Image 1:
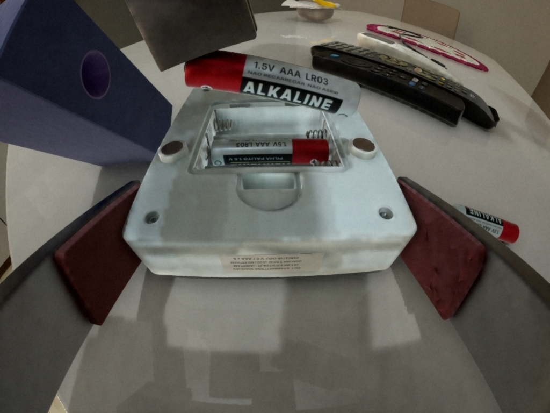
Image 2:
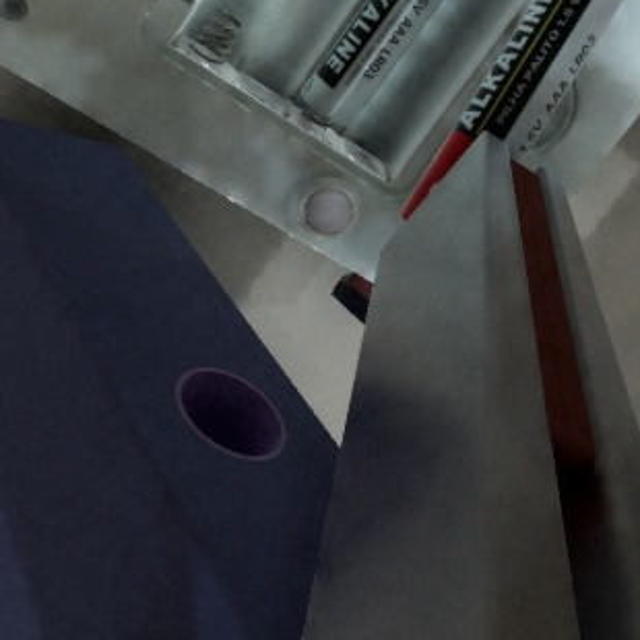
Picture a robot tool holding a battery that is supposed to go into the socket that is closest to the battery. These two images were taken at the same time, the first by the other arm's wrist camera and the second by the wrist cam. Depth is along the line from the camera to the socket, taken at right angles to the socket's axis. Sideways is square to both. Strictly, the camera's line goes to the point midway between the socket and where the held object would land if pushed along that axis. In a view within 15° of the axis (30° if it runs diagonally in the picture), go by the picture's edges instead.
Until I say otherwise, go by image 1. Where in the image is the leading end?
(185, 66)
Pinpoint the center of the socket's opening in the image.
(96, 74)
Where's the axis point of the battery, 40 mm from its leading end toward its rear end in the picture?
(338, 96)
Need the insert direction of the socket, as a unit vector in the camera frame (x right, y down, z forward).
[-1.00, 0.02, -0.03]
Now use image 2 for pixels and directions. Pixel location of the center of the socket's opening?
(232, 412)
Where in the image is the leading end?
(425, 243)
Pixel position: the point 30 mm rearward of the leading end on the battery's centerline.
(545, 52)
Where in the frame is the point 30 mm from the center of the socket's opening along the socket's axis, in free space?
(361, 235)
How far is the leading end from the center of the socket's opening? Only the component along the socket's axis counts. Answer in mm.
32.9 mm
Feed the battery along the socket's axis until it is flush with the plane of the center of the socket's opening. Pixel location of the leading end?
(286, 430)
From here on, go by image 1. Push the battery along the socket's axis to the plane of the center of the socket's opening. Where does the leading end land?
(83, 89)
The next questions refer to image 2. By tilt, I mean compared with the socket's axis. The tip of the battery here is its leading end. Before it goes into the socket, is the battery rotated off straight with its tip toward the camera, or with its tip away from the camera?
It's rotated with its tip toward the camera.
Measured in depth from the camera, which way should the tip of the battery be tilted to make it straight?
Away from the camera
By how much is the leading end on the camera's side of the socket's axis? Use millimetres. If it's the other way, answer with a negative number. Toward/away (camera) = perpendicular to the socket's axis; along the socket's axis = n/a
-4.1
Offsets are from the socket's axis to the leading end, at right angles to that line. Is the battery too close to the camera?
No.
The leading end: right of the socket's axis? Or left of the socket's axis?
right
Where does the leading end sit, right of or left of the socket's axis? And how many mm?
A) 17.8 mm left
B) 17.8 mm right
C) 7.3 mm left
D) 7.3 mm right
D
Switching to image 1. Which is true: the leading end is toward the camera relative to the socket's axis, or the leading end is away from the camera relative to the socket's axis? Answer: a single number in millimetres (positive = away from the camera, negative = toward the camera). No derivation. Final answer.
-7.6
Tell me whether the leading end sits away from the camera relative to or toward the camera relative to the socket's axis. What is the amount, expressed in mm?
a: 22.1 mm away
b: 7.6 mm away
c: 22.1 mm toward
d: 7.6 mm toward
d
